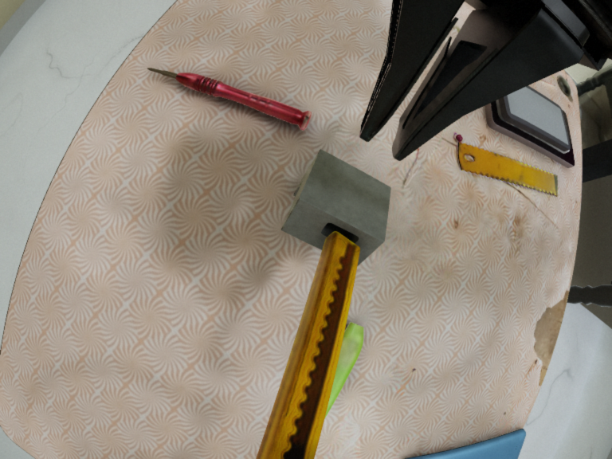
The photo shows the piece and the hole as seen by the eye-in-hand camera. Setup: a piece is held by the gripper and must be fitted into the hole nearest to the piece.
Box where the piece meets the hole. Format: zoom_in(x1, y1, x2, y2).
zoom_in(260, 200, 440, 380)
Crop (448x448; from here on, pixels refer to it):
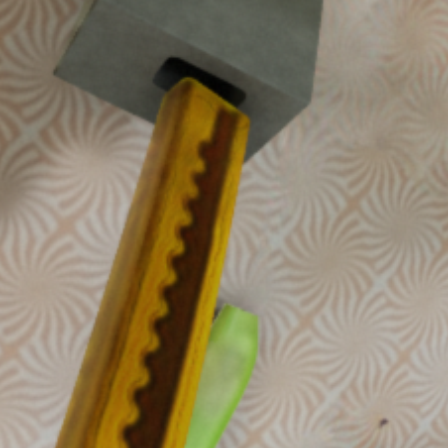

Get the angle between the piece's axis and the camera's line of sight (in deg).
45 deg

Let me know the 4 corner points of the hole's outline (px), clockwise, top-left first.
(170, 53), (250, 93), (225, 120), (149, 82)

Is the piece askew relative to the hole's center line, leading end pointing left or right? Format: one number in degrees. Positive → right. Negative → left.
-1

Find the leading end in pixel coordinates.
(207, 105)

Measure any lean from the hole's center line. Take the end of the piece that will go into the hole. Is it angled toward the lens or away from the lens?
Away from the lens

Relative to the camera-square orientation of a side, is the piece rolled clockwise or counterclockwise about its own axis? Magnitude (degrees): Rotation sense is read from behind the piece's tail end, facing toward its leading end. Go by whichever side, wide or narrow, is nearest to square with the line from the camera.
clockwise, 29 deg

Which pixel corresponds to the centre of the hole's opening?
(199, 88)

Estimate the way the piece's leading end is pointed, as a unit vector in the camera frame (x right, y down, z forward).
[0.25, -0.66, 0.71]

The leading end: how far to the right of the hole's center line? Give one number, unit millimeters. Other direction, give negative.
2.1

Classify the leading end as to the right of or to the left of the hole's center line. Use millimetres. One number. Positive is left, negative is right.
-2.1

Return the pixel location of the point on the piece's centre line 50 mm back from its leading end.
(137, 384)

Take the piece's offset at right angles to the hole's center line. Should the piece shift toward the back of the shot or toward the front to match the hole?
Toward the front

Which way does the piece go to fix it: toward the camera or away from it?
Toward the camera, 2.0 mm.

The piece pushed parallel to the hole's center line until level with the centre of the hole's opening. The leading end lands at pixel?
(209, 99)

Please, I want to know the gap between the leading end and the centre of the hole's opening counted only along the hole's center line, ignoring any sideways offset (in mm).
1.5 mm

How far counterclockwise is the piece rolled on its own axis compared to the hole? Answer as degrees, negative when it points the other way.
-10

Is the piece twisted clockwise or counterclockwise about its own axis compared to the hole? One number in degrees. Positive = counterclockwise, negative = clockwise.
-10
